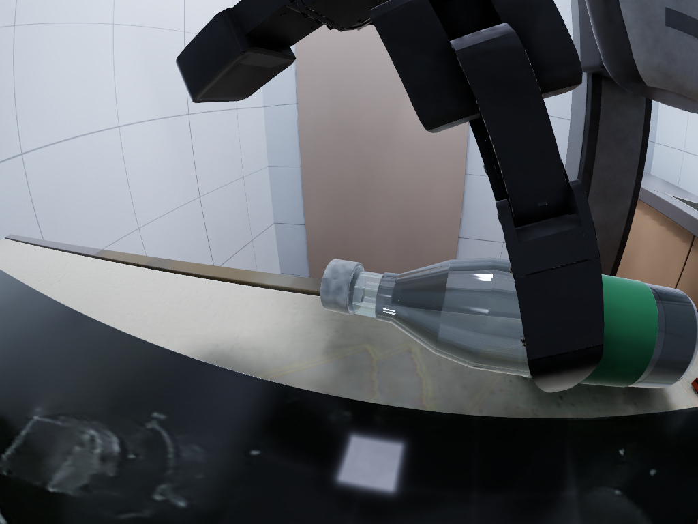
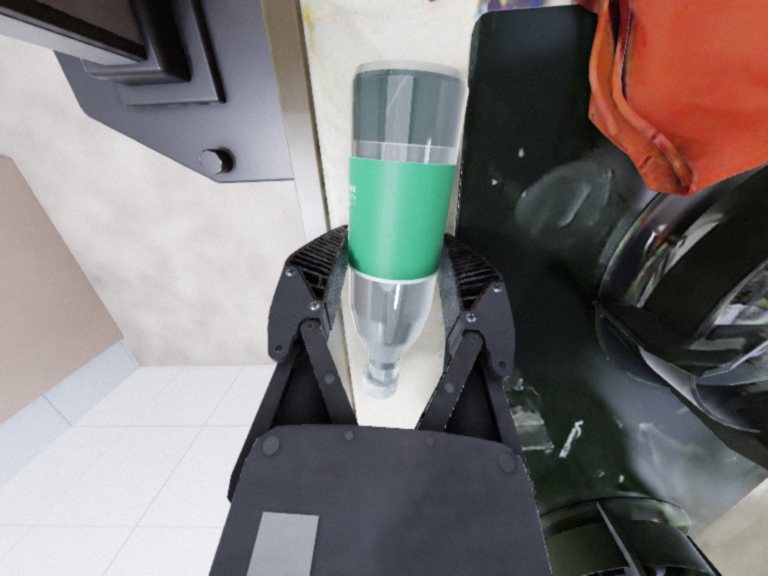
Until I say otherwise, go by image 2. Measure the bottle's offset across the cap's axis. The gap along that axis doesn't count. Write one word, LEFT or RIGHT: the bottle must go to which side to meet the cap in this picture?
LEFT
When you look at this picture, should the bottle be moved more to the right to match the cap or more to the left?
left
